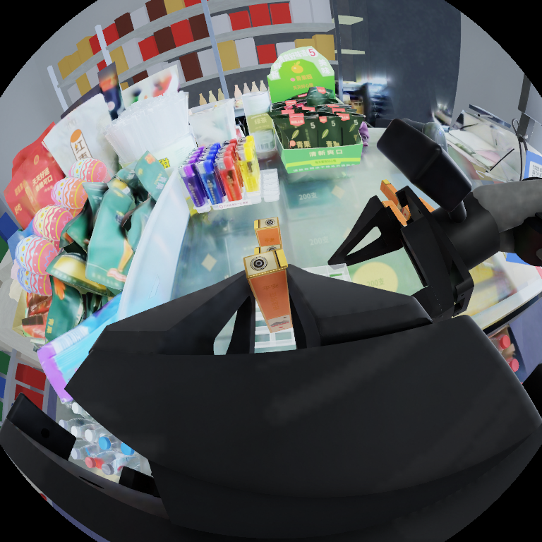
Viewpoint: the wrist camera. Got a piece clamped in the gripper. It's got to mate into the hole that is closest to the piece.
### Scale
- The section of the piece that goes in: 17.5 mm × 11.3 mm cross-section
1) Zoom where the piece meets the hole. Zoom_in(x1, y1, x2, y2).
zoom_in(230, 250, 330, 350)
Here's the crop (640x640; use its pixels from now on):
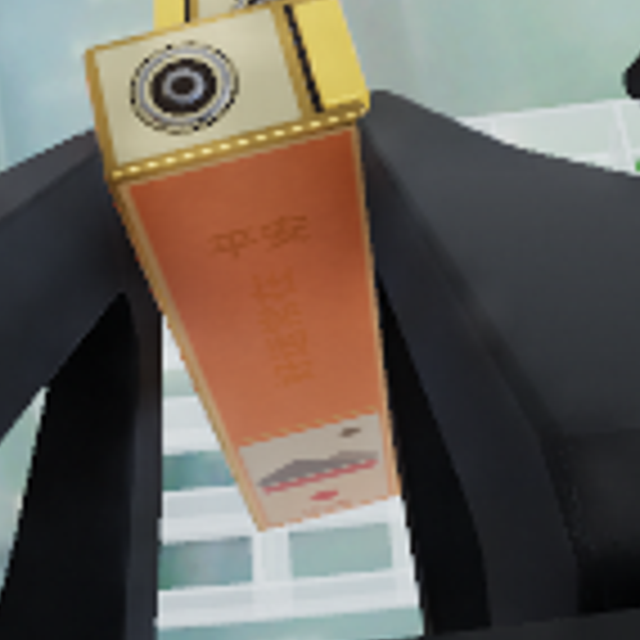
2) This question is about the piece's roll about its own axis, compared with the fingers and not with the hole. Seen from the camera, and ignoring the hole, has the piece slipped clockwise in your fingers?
No
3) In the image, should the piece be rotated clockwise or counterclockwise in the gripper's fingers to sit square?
clockwise
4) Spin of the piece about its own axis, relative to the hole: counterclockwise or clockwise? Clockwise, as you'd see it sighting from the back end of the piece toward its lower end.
Counterclockwise
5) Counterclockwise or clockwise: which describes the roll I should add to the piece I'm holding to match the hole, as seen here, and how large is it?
Clockwise, 9°.
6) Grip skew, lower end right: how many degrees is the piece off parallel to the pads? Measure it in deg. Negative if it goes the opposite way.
0
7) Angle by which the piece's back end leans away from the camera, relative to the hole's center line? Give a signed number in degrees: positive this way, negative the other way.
-5
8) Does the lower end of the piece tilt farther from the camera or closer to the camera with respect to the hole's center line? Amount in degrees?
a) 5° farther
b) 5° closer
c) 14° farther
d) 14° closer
a
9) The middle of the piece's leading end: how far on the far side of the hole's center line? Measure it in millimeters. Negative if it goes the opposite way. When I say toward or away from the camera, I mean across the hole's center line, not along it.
-0.5
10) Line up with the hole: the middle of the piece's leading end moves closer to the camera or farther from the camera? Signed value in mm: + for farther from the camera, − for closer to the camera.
0.5
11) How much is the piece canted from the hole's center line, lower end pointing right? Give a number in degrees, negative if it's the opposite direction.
0
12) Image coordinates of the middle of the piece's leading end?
[319, 471]
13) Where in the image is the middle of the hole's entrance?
[332, 527]
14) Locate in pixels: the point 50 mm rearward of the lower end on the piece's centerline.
[271, 285]
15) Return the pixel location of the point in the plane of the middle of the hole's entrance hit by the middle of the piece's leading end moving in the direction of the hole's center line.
[334, 531]
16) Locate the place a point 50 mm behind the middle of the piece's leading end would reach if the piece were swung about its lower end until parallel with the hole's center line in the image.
[259, 246]
